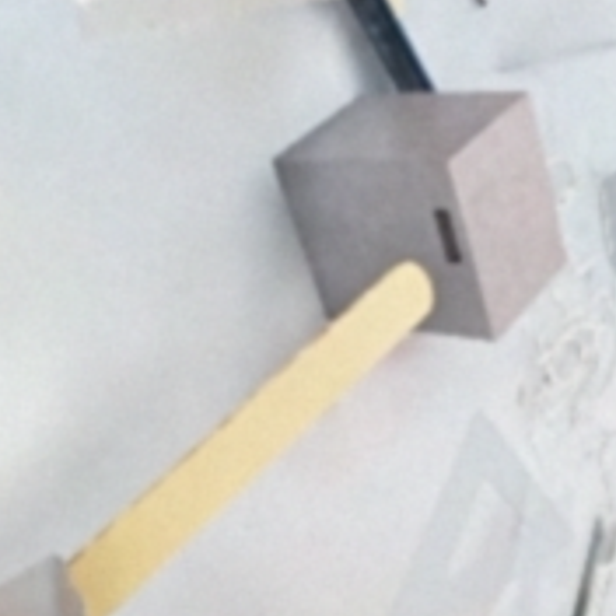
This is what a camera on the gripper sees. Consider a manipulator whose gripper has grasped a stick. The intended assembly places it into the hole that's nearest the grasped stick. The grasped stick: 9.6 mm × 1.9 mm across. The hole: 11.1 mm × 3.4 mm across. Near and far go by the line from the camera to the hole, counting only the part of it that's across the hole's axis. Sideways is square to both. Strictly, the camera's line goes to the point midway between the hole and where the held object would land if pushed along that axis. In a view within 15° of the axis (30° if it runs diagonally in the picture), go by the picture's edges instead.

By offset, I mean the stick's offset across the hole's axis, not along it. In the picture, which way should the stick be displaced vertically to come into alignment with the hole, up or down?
Up
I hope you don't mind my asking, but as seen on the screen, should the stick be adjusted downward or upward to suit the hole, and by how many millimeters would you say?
Upward, 2.4 mm
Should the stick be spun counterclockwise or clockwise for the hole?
Clockwise
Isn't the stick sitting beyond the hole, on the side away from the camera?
Yes
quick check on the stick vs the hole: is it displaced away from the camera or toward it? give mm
away from the camera, 2.5 mm
